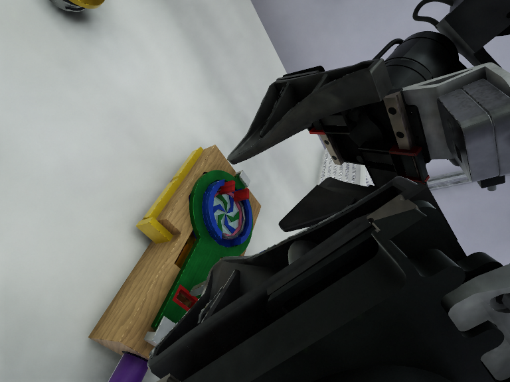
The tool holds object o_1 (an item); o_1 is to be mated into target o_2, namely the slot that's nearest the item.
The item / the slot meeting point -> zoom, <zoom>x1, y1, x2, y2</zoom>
<zoom>140, 250, 240, 350</zoom>
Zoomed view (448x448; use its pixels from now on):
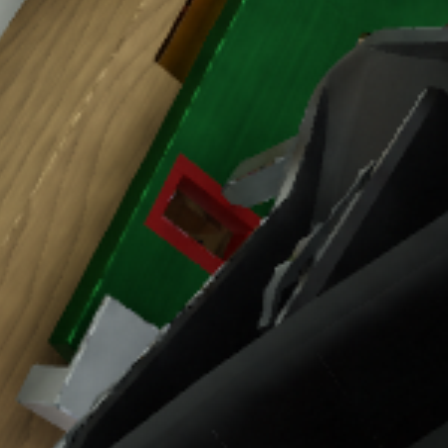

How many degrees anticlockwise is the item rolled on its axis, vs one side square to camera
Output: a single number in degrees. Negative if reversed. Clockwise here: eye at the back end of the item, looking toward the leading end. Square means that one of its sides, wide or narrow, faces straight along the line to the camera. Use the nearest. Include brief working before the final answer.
Across its leading end, its midline runs from [221, 184] to [281, 250]
Square to the camera, that would run from [235, 172] to [267, 263]
So it's rolled about 28° anticlockwise
=> 28

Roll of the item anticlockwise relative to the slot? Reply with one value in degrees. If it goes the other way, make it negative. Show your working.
Across its leading end, its midline runs from [221, 184] to [281, 250]
Matched to the slot, that would run from [215, 195] to [285, 239]
So it's rolled about 16° clockwise
=> -16

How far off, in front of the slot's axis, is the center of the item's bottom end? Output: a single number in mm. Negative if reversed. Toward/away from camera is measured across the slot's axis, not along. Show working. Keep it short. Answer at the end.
Leading end at [251, 217], slot at [209, 224]
Gap along the axis ≈ 12.7 mm
Pushed straight in, it lands at [195, 218]
Its miss has a component of 14.8 px toward the viewer
Scale that way ≈ 4.87 px/mm
Offset = 14.8 / 4.87 = 3.0 mm
=> 3.0

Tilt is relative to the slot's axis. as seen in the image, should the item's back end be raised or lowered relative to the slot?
it should be lowered.

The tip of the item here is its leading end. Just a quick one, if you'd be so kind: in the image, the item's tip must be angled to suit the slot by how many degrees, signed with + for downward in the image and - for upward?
-15°

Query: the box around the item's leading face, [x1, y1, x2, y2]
[215, 176, 286, 259]

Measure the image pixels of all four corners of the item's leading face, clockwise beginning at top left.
[226, 176], [286, 242], [276, 259], [215, 192]

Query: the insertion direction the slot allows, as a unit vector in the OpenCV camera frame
[-0.81, 0.22, 0.54]

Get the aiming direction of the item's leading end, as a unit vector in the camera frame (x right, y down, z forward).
[-0.75, 0.48, 0.46]
